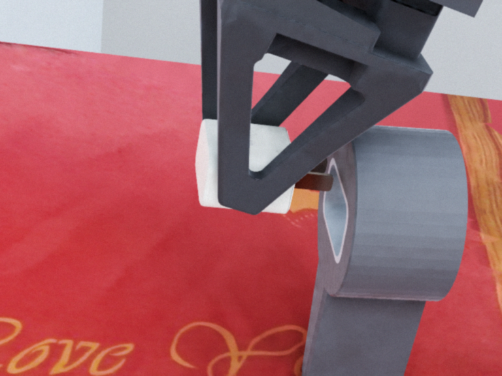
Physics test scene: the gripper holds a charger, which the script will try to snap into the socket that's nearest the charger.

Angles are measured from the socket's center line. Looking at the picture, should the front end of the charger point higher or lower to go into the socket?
higher

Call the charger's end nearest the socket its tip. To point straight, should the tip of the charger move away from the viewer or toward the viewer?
toward

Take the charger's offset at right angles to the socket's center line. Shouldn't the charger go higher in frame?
No
